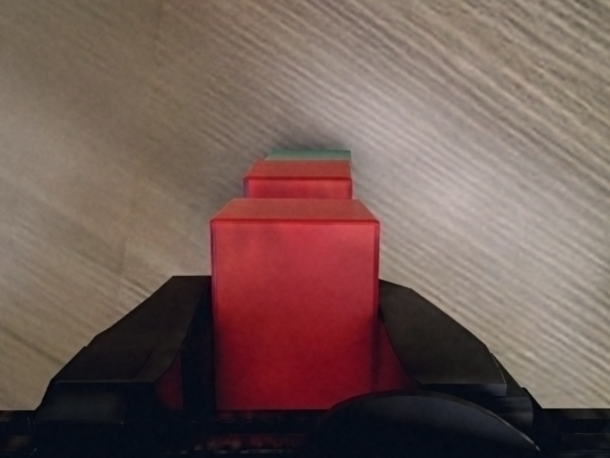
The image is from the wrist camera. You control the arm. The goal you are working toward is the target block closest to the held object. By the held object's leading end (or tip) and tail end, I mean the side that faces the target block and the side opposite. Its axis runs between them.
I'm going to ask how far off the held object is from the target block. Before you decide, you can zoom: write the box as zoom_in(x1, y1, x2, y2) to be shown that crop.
zoom_in(110, 88, 480, 458)
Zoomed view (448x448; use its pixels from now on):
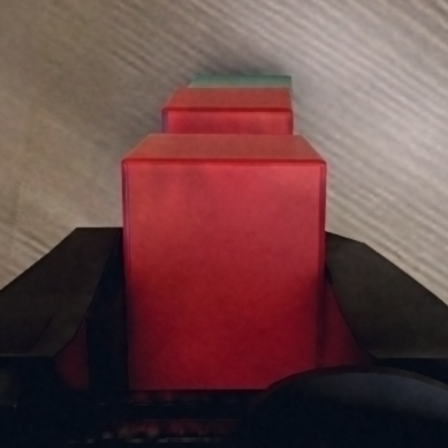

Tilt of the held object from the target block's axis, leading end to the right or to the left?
Left

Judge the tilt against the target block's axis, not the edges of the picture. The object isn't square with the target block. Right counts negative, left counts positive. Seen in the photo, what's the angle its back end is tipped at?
-2.9°

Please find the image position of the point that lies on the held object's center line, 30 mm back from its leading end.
(224, 355)

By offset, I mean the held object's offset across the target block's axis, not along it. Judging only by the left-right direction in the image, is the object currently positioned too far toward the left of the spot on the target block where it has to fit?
No

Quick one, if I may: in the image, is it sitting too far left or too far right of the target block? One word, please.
right

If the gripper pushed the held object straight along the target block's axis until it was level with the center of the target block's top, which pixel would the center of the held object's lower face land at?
(235, 231)

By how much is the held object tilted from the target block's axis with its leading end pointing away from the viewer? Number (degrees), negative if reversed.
6.5

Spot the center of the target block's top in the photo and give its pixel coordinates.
(227, 231)

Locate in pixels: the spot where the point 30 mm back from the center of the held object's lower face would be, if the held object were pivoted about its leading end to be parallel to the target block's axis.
(211, 373)

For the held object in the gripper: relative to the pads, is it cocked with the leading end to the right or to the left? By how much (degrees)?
Right, 0.3 deg

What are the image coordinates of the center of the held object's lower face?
(226, 283)

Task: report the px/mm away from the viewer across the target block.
3.9
